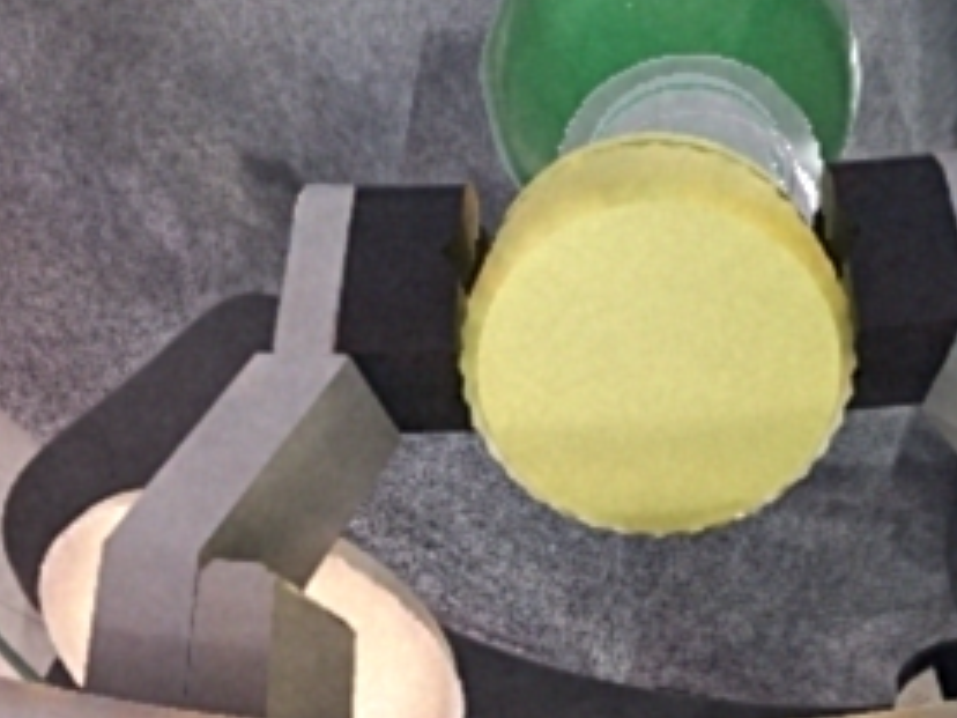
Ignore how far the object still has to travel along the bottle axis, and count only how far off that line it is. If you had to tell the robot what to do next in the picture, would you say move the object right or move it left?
I'd say move it right.

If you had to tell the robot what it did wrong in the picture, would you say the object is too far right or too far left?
I'd say it's too far left.

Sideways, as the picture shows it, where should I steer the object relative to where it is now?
Further right

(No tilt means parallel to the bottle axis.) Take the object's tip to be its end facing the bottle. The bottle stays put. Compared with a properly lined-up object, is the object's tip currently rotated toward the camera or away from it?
The tip is rotated 10° away from the camera.

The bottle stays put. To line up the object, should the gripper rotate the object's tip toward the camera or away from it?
Rotate the tip 10° toward the camera.

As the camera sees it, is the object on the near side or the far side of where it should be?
the near side

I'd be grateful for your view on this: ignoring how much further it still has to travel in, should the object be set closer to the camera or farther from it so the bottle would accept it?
farther

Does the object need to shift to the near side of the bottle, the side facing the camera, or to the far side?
far
